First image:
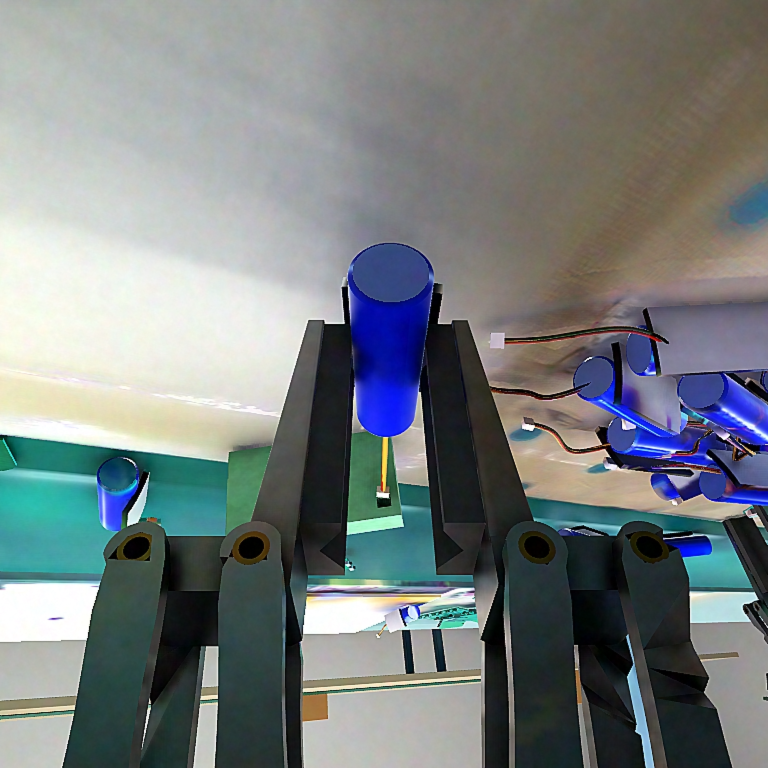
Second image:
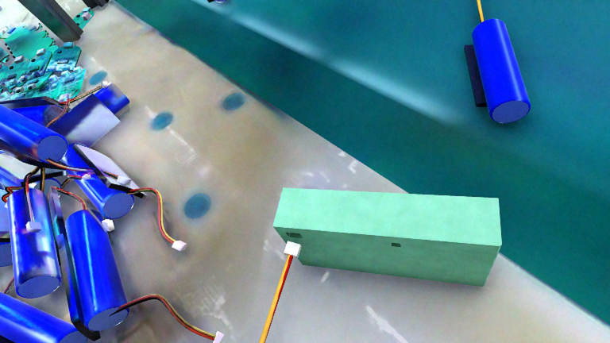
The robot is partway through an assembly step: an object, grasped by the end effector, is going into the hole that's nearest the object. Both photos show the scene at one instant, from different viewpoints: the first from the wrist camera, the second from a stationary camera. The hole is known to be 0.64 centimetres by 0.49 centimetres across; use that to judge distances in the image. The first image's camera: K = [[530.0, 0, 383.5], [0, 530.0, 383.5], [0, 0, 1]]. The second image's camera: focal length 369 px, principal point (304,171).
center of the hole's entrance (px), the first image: (383,501)
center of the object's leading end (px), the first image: (382,493)
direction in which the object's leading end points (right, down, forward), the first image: [-0.01, 0.51, 0.86]
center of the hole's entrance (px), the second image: (294,235)
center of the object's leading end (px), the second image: (294,243)
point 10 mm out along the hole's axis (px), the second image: (288,259)
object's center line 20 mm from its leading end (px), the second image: (277,291)
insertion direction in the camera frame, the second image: [0.20, -0.84, 0.51]
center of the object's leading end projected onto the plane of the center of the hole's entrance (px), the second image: (296,238)
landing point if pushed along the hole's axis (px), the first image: (383,495)
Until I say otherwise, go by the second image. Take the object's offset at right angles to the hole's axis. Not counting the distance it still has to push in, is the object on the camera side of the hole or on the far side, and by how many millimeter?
On the far side, 2.8 mm.
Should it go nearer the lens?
Yes
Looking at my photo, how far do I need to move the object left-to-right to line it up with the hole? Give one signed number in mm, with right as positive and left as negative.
-1.0 mm
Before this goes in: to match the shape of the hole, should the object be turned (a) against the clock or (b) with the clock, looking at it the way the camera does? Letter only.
a
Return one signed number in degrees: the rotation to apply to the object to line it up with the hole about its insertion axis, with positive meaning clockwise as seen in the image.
-10
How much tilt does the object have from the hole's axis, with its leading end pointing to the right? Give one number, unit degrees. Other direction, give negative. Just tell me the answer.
+6
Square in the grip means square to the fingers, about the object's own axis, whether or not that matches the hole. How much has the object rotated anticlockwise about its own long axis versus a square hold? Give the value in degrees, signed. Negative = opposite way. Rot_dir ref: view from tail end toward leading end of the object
-3
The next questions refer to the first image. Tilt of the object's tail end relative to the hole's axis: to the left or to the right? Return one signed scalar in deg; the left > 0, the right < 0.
-6
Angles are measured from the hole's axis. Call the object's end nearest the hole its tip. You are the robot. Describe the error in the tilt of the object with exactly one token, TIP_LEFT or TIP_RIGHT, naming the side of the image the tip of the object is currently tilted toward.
TIP_LEFT
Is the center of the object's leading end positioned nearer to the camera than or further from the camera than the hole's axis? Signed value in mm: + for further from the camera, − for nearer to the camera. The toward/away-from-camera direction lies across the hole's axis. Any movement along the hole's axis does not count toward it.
+2.9
